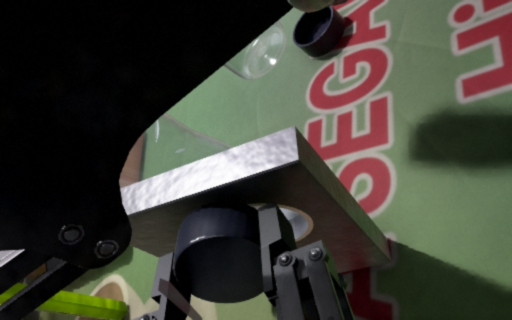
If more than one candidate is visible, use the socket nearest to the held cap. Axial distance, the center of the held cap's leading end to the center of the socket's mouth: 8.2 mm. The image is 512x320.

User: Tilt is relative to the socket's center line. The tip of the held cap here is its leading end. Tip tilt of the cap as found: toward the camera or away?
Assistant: As found, the tip is tilted 22.2° away from the camera.
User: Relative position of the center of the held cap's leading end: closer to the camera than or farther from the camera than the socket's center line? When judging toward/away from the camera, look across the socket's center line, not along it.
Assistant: closer
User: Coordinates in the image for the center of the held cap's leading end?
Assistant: (227, 238)
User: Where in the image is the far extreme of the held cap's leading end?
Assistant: (228, 270)
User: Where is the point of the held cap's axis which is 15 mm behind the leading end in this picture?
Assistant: (225, 266)
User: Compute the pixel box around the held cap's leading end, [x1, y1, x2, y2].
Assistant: [178, 201, 275, 270]
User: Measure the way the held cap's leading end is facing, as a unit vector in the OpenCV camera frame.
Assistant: [-0.02, -0.57, 0.82]
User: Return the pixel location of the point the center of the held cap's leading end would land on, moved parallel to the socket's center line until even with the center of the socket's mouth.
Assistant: (227, 220)
